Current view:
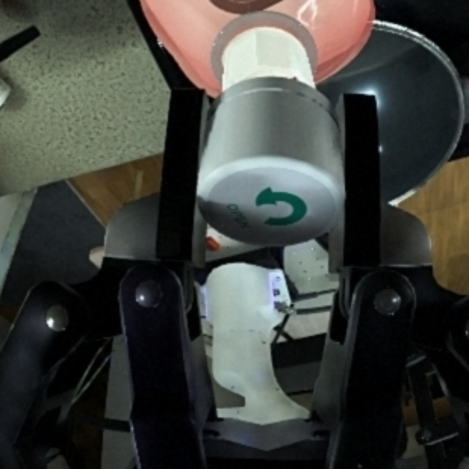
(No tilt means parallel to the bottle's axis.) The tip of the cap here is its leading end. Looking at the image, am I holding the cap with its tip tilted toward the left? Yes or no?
No

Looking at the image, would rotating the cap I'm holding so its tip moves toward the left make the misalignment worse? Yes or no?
No

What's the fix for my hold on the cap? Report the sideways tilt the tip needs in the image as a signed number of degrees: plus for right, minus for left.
-4°

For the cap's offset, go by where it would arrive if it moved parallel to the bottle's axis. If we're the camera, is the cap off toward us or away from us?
toward us

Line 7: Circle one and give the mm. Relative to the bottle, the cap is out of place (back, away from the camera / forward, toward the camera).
Forward, toward the camera, 4.0 mm

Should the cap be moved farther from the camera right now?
Yes

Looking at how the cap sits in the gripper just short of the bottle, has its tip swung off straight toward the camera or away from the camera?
Its tip has swung 4° toward the camera.

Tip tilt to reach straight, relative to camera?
4° away from the camera.
